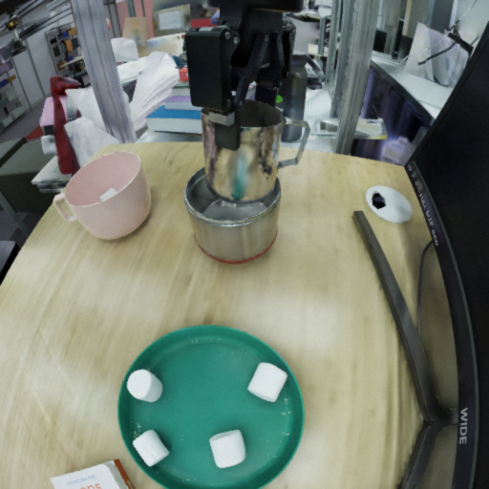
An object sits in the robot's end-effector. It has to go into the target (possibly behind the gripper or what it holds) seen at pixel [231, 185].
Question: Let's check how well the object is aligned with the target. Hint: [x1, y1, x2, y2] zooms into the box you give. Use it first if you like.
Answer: [150, 70, 330, 250]
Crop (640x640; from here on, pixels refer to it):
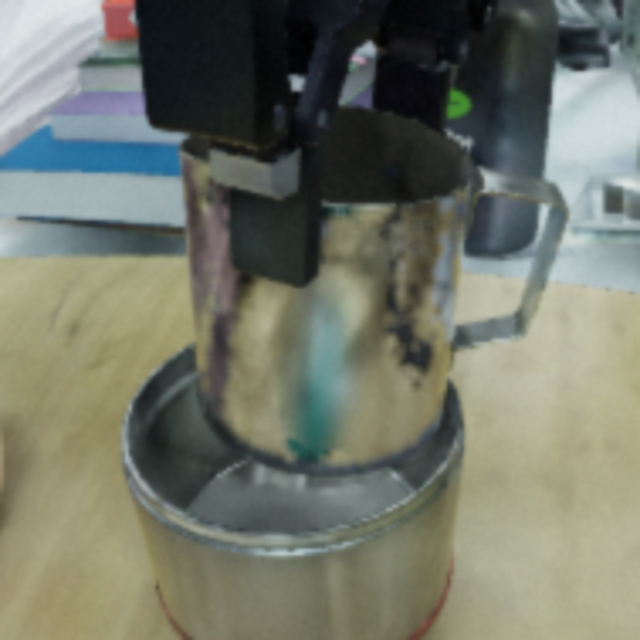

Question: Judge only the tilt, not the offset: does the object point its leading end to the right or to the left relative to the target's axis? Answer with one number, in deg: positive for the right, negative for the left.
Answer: -7

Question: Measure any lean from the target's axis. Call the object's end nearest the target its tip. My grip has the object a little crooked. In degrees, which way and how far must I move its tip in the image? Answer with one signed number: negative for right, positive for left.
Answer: -7°

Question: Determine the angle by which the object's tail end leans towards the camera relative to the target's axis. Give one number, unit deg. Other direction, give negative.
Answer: 1
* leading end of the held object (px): x=320, y=392
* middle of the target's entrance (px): x=290, y=410
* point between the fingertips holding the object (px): x=343, y=239
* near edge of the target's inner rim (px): x=297, y=532
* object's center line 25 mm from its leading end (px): x=326, y=329
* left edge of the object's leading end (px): x=196, y=390
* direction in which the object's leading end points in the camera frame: [-0.09, 0.59, 0.80]
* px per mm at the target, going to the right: 3.0
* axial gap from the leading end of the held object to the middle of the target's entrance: 0.0078 m
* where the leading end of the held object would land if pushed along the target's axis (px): x=321, y=410
